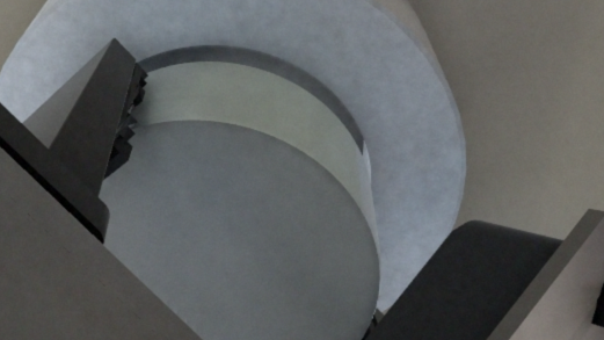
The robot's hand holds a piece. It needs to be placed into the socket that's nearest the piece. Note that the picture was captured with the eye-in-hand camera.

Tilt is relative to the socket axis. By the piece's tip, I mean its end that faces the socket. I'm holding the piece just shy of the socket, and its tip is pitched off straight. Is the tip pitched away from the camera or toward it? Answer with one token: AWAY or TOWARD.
AWAY
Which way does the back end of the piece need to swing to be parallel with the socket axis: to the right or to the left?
Right
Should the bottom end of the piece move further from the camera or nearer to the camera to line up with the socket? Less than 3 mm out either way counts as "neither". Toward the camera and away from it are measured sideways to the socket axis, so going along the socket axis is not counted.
neither
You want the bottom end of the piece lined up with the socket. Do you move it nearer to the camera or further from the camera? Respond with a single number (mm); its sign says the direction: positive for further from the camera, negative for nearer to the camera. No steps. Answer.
-0.1
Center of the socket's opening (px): (216, 183)
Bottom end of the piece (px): (214, 203)
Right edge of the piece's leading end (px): (369, 225)
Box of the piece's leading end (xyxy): [65, 61, 371, 326]
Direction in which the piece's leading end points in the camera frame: [0.15, -0.40, 0.90]
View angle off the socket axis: 34°
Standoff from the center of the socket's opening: 8.2 mm
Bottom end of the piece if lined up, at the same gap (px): (214, 203)
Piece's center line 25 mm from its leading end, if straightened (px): (206, 278)
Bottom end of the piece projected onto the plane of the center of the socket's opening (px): (216, 183)
